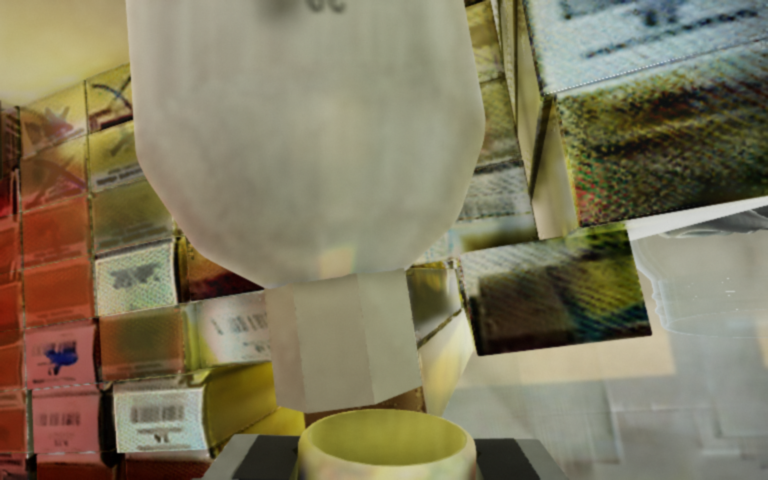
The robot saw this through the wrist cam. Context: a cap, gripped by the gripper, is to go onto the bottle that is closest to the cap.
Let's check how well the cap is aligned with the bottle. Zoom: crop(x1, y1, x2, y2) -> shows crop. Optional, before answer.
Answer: crop(220, 160, 540, 480)
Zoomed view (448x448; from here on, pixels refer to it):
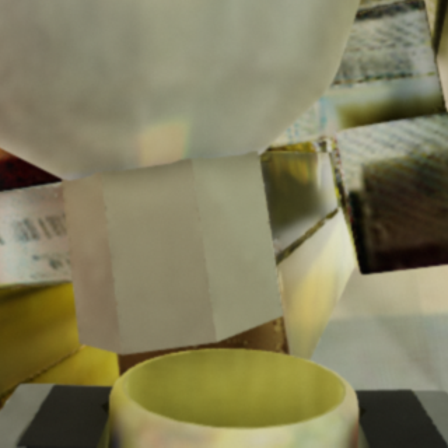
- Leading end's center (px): (233, 381)
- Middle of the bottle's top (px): (186, 319)
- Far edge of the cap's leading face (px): (225, 346)
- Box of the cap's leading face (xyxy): [110, 346, 358, 435]
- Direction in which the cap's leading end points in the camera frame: [0.02, -0.99, 0.13]

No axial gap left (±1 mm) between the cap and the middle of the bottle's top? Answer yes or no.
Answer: No
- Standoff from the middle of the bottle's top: 9.8 mm
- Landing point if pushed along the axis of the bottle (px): (223, 309)
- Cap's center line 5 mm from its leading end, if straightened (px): (239, 418)

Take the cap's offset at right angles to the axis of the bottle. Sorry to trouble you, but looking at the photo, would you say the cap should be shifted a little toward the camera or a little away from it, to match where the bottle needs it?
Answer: toward

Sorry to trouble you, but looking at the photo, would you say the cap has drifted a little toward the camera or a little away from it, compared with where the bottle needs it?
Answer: away

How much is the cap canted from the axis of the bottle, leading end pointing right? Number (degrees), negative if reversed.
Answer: 10

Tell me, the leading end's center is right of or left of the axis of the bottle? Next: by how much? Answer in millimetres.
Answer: Right, 5.3 mm

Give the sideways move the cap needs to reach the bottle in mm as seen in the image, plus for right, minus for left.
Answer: -5.3 mm
